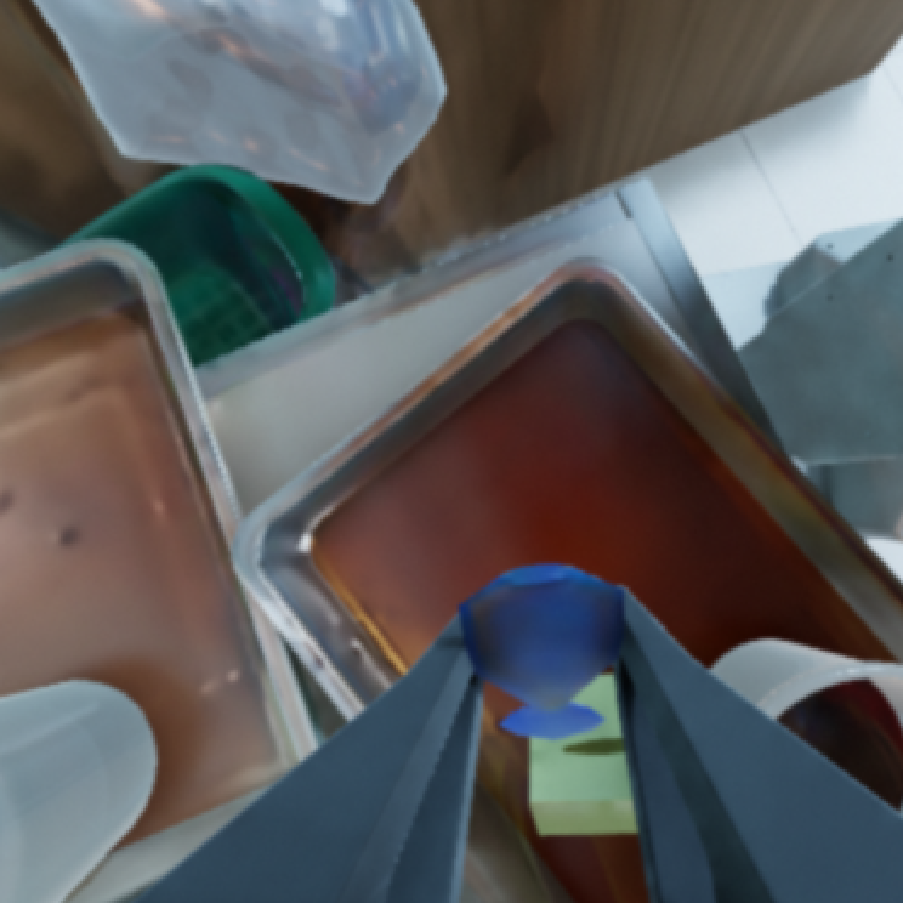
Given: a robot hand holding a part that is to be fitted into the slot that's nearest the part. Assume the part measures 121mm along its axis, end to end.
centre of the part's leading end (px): (554, 734)
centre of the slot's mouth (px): (605, 746)
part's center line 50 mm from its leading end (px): (551, 700)
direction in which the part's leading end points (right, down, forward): [0.03, 0.66, 0.75]
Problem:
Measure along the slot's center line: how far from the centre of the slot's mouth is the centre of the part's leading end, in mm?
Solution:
Hard to tell from this far: roughly 14 to 37 mm. A closer look would settle it.
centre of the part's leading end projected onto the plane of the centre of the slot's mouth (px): (558, 761)
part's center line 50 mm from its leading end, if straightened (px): (544, 669)
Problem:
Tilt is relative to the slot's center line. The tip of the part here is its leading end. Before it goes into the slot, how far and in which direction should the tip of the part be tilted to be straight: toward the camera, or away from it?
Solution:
9.1° toward the camera
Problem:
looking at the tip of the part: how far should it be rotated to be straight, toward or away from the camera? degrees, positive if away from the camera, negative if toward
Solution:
-9.1°
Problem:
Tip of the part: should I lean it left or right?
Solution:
Right.
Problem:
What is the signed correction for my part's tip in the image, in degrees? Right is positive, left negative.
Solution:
2.1°
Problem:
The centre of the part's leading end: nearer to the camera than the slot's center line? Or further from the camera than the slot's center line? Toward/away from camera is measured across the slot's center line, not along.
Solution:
nearer
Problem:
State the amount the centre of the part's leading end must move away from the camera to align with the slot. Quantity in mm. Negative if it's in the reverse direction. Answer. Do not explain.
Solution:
5
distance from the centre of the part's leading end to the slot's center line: 19 mm
